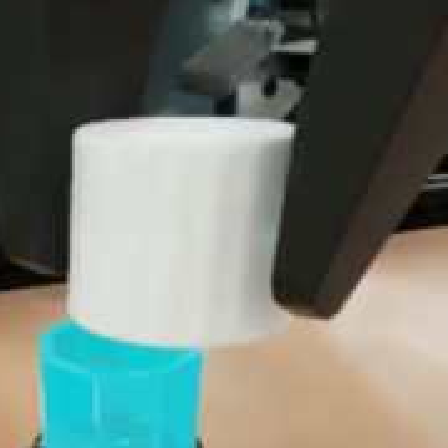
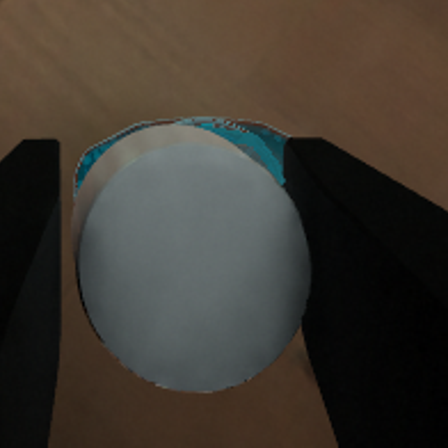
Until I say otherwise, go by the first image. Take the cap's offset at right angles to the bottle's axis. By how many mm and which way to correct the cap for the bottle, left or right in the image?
6.2 mm left

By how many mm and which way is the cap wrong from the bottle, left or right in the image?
6.2 mm right

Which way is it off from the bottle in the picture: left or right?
Right

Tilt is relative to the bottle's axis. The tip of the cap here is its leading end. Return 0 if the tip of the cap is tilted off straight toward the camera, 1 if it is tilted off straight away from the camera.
0

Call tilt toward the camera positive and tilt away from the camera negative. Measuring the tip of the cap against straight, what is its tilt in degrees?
+5°
